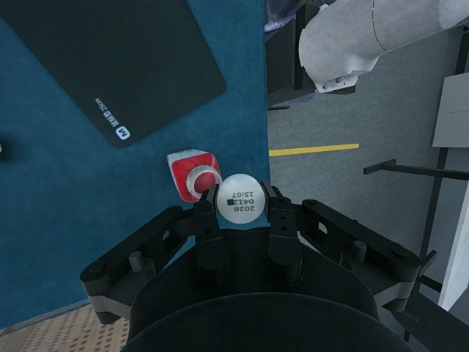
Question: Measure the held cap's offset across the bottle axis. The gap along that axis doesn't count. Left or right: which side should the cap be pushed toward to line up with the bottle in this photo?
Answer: left
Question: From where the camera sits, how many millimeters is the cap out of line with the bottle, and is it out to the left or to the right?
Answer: 18.1 mm, to the right
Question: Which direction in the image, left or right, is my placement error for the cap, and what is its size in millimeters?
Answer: Right, 18.1 mm
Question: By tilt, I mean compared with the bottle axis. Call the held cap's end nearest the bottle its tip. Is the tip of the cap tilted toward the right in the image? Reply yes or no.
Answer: yes
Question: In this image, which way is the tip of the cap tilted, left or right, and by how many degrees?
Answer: Right, 25 degrees
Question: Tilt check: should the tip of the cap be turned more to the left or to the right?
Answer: left
